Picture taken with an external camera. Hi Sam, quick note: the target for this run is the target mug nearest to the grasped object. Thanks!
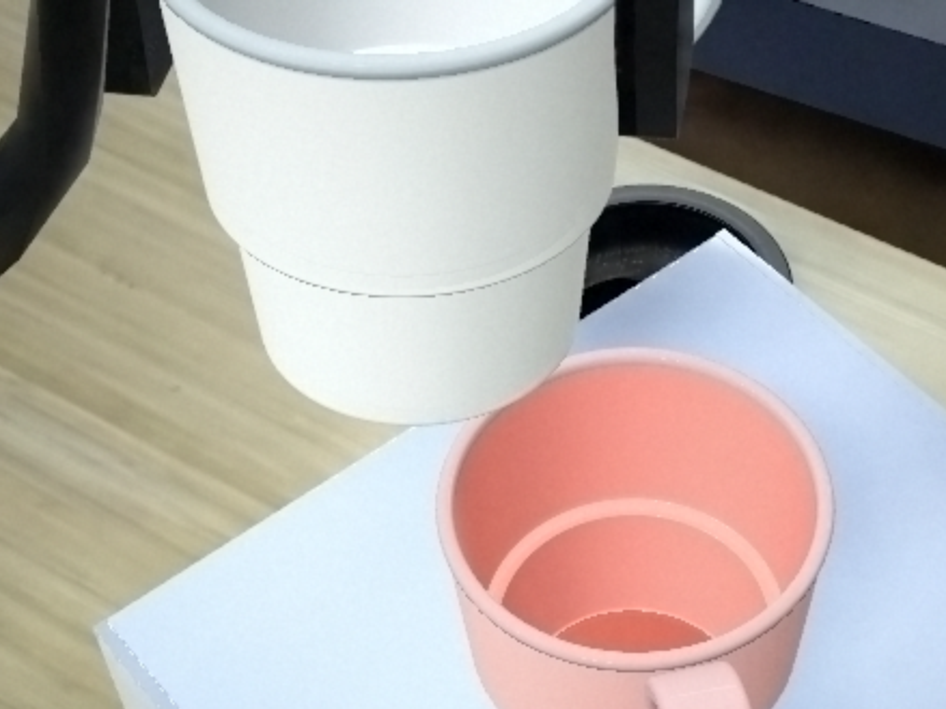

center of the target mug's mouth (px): (635, 495)
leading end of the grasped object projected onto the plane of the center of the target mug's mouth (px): (435, 437)

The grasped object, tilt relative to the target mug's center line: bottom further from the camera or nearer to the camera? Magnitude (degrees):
nearer, 6°

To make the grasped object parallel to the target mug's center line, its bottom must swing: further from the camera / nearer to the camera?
further
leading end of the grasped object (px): (420, 321)
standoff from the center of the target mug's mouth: 27.7 mm
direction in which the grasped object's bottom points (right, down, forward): [-0.02, 0.68, 0.73]
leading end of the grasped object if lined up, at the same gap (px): (636, 381)

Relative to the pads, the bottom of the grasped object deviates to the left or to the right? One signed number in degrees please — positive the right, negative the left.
-1

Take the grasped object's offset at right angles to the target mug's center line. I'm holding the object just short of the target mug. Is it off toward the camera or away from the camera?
It's off away from the camera.

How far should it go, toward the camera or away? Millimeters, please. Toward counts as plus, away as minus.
+13.9 mm
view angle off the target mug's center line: 37°
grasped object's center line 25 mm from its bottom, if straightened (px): (406, 200)
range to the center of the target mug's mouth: 30.8 cm

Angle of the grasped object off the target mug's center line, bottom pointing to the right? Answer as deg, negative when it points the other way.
-2
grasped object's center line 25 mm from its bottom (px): (412, 186)
